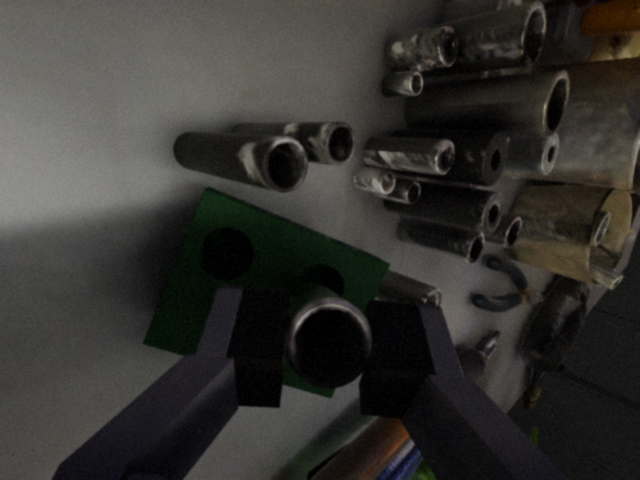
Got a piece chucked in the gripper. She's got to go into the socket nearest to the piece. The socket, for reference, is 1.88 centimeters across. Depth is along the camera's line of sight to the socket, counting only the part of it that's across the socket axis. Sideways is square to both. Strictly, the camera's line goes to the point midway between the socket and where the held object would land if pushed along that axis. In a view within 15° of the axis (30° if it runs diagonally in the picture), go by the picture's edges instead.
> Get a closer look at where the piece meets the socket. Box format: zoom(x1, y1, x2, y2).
zoom(220, 220, 460, 460)
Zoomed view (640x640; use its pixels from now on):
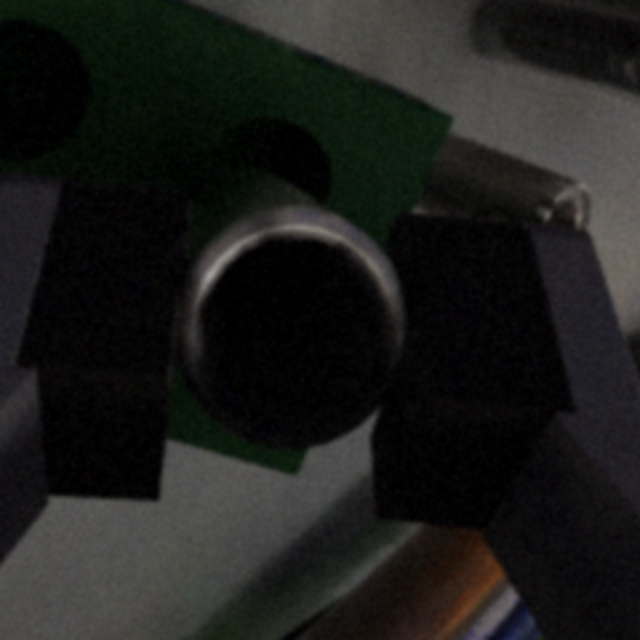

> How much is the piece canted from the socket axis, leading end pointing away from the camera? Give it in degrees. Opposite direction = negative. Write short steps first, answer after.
Leading end at [248, 229]
50 mm back along its center line: [279, 297]
If it were straight, that would be at [352, 424]
The difference has a component of 135.8 px closer to the camera
At about 10.75 px/mm, that's 135.8 / 10.75 = 12.6 mm
Its back end leans asin(12.6 / 50) = 15° that way, so its leading end points farther from the camera
=> 15

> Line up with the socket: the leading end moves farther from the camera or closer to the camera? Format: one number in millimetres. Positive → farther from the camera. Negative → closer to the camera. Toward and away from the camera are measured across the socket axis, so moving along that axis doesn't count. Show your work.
Leading end at [248, 229], socket at [266, 184]
Gap along the axis ≈ 2.6 mm
Pushed straight in, it lands at [244, 223]
Its miss has a component of 21.5 px farther from the camera
Scale that way ≈ 6.72 px/mm
Offset = 21.5 / 6.72 = 3.2 mm
=> -3.2

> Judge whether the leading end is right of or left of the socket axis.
Left
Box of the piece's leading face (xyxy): [186, 167, 308, 291]
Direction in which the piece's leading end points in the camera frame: [-0.07, 0.08, 0.99]
